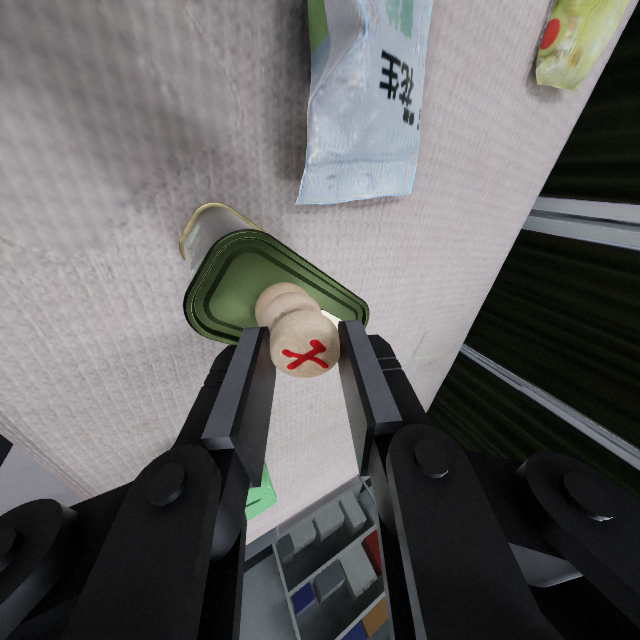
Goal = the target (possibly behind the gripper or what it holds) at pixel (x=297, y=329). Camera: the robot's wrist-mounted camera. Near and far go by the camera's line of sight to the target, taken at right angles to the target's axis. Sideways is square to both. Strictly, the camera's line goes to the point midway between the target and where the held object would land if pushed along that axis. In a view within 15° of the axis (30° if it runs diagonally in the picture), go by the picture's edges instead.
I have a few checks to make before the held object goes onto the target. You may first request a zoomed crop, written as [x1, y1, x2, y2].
[250, 240, 390, 380]
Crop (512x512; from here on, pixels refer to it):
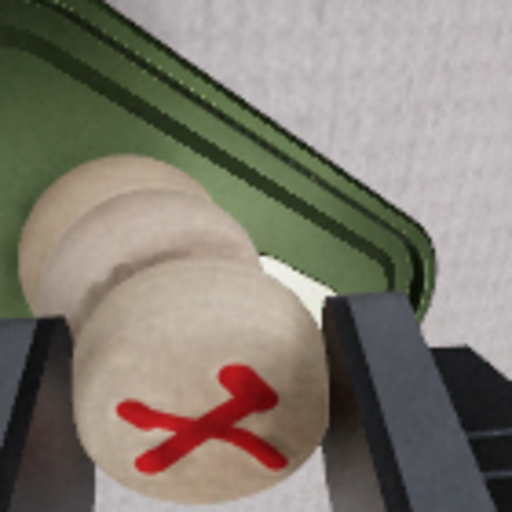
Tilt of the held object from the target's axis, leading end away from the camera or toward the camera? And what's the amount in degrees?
Away, 12°
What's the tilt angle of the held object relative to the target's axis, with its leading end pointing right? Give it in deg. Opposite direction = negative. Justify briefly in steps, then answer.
Leading end at [202, 352]
10 mm back along its center line: [203, 421]
If it were straight, that would be at [249, 412]
The difference has a component of 40.8 px left
At about 11.15 px/mm, that's 40.8 / 11.15 = 3.7 mm
Its rear end leans asin(3.7 / 10) = 22° that way, so its leading end points right
So: 22
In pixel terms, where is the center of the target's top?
[174, 326]
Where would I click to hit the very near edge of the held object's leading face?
[144, 262]
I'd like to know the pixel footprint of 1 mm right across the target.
9.6
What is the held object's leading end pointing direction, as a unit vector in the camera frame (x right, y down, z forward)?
[-0.07, -0.56, 0.83]
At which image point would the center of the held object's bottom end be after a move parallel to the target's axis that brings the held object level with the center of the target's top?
[179, 323]
